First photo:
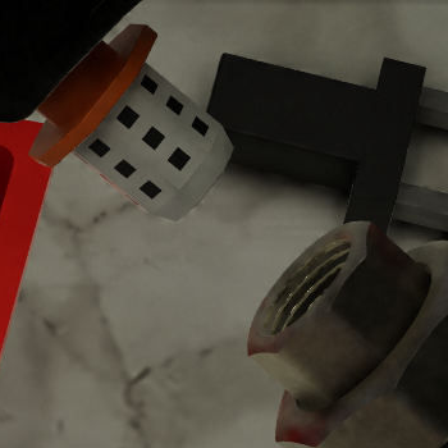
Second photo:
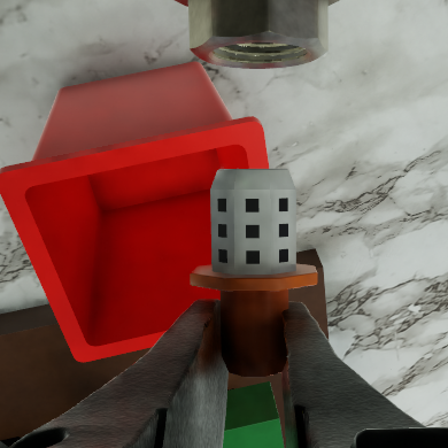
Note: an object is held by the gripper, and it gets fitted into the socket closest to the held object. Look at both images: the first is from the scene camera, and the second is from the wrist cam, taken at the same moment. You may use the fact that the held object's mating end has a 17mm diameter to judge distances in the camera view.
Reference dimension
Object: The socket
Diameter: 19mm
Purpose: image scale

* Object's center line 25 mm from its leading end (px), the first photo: (75, 81)
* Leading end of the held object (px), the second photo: (253, 169)

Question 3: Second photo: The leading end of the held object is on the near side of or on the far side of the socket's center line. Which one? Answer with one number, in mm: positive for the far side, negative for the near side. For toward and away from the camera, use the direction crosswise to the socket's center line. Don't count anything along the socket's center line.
-0.1

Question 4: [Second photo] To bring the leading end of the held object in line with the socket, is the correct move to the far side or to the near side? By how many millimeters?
Far side, 0.1 mm
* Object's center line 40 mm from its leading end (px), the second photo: (255, 360)
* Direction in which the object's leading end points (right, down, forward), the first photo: [0.76, 0.61, 0.21]

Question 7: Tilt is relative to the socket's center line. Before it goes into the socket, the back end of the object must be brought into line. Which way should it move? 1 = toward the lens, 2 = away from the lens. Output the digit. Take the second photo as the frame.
1
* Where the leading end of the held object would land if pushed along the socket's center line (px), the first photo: (307, 277)
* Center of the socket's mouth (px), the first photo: (304, 284)
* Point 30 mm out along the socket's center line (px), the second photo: (262, 207)
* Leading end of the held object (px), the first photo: (201, 184)
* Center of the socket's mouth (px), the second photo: (259, 55)
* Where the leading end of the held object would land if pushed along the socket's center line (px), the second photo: (251, 55)

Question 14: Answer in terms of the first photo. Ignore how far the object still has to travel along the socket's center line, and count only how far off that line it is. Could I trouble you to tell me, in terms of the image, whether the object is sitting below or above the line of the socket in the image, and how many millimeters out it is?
Above, 1.2 mm

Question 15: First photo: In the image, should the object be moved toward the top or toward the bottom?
Bottom
